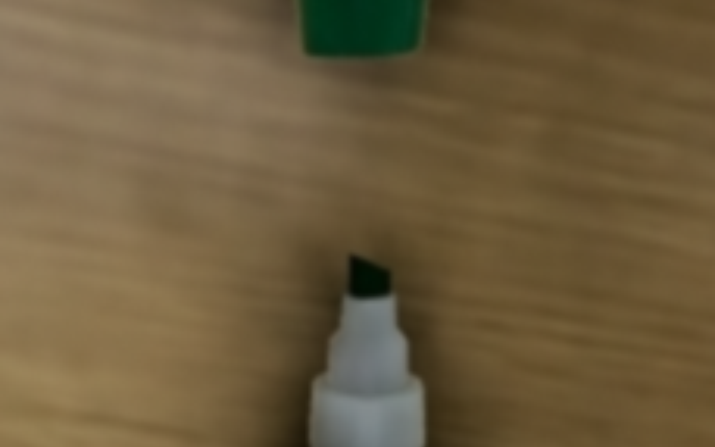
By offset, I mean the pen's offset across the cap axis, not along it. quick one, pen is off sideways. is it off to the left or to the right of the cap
to the right

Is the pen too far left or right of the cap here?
right

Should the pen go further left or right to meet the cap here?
left

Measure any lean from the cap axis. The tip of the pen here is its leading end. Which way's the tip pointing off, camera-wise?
Away from the camera.
